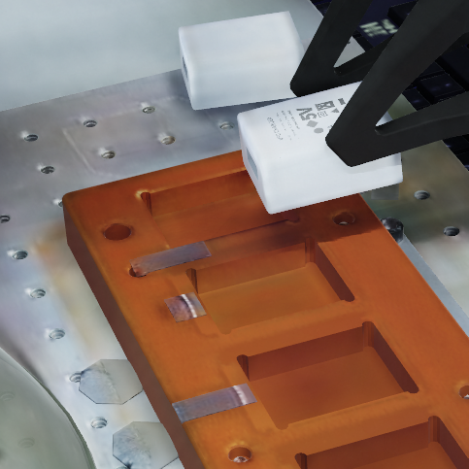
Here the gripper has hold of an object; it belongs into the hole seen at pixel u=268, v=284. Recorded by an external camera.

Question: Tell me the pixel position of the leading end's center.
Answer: (321, 174)
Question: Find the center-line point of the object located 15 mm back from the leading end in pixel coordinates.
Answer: (317, 137)
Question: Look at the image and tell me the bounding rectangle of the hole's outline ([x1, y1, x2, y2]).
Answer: [183, 236, 357, 335]
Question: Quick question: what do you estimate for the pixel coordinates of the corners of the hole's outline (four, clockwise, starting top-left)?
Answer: (183, 270), (313, 236), (357, 299), (221, 335)
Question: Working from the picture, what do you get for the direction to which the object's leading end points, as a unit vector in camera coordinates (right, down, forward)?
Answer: [0.15, 0.82, 0.56]
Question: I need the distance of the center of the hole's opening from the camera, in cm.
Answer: 66.9 cm
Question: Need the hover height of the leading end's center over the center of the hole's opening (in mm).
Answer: 27.2
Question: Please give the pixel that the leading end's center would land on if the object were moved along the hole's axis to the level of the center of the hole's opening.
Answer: (323, 240)
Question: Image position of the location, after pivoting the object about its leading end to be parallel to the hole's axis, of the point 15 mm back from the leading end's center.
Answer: (320, 137)
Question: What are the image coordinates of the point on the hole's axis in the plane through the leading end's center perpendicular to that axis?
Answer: (265, 218)
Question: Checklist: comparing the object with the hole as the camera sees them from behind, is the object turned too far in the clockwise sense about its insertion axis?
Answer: Yes
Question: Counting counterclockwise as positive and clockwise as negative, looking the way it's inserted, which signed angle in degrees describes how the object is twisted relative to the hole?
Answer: -5°
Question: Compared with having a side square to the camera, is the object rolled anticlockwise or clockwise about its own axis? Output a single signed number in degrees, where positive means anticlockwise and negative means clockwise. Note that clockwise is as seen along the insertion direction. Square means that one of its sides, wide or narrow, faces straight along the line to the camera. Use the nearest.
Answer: 14
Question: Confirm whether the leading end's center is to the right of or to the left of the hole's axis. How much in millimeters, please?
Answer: 19.2 mm right
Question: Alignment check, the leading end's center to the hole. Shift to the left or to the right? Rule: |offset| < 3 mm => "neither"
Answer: left
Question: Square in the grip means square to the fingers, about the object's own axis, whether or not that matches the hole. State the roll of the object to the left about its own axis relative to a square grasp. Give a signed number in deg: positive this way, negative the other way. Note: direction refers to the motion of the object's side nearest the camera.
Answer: 2
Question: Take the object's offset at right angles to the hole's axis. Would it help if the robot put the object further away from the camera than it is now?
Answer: No
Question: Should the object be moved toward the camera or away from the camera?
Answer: toward the camera
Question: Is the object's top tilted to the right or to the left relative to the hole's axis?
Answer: left
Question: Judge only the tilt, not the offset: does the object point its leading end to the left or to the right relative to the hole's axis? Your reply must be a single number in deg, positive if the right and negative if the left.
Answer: 3
